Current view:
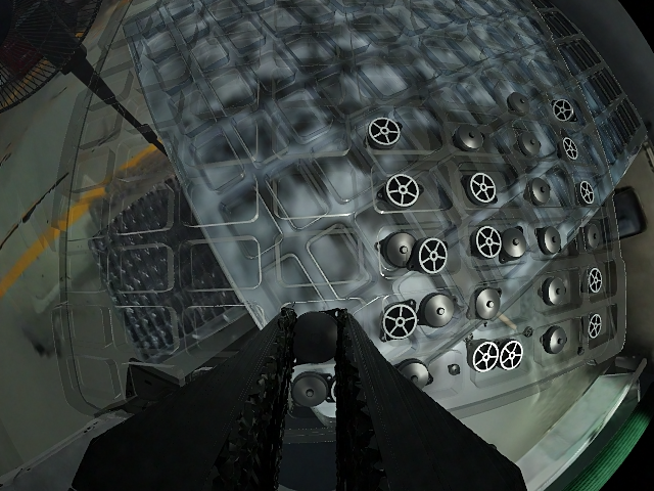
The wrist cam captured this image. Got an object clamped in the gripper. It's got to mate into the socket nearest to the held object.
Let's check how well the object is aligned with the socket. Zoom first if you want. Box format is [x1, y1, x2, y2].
[250, 250, 470, 470]
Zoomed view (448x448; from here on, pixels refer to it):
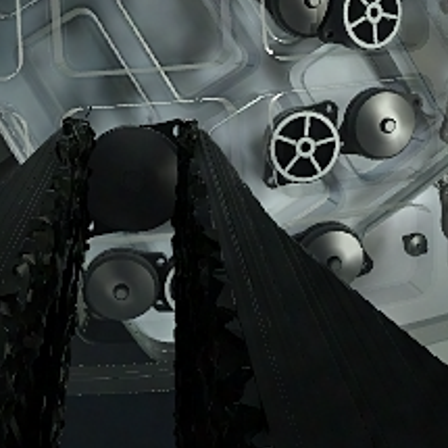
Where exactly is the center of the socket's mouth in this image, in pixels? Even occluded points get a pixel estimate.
[151, 159]
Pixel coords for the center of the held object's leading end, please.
[133, 178]
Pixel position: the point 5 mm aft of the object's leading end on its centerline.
[133, 179]
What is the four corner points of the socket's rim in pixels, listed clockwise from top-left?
[55, 108], [238, 95], [245, 206], [65, 219]
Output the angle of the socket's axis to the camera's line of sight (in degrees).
10
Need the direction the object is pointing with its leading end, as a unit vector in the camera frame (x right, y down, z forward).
[-0.04, 0.26, 0.97]
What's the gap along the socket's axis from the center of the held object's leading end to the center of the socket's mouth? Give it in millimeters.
Can't tell exactly from nearly end-on: probably 22 to 37 mm. A look from the side would help.
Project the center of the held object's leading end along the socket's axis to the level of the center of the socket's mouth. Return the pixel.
[134, 150]
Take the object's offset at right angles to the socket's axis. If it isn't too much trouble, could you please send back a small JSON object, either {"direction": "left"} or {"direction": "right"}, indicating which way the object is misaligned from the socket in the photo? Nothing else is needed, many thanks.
{"direction": "left"}
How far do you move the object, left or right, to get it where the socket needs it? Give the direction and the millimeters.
3.8 mm right
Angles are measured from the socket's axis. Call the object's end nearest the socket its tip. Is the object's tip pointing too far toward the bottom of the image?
Yes
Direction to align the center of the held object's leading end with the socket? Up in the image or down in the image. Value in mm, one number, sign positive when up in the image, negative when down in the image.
-2.0
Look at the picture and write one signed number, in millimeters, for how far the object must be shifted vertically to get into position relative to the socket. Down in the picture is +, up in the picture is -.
+2.0 mm
